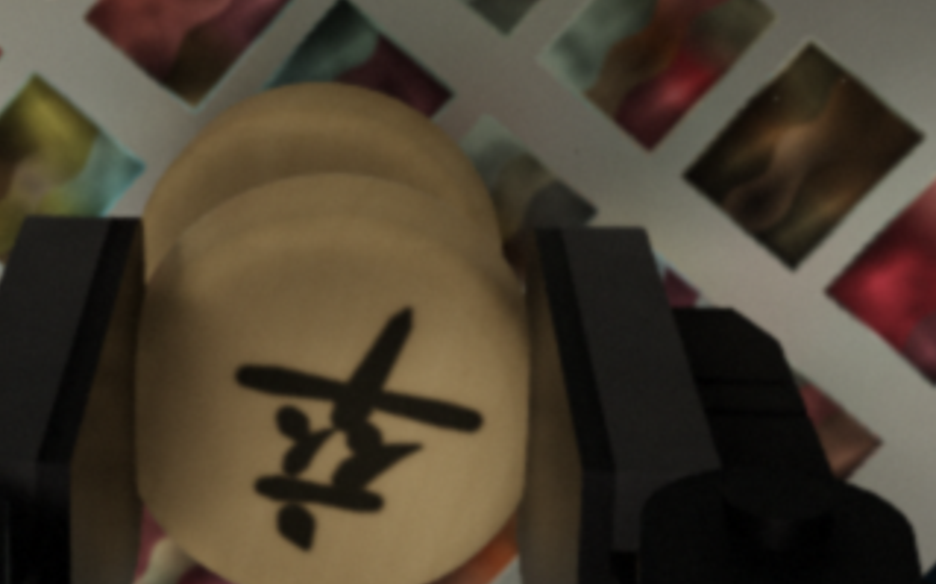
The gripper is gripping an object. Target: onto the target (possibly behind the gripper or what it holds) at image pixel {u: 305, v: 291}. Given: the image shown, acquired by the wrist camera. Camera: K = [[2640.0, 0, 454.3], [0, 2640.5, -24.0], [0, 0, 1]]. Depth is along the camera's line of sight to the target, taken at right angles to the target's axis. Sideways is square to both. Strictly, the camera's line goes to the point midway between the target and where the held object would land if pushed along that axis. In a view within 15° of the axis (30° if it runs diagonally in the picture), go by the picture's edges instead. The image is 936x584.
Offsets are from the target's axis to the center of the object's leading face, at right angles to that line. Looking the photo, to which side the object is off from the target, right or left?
Right
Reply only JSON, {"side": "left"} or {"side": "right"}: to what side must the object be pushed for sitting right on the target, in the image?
{"side": "left"}
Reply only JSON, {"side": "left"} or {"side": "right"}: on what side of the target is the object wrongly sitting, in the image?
{"side": "right"}
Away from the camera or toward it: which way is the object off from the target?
toward
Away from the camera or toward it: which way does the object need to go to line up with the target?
away
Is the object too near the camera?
Yes
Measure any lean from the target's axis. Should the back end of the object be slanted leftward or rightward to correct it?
It should be slanted leftward.
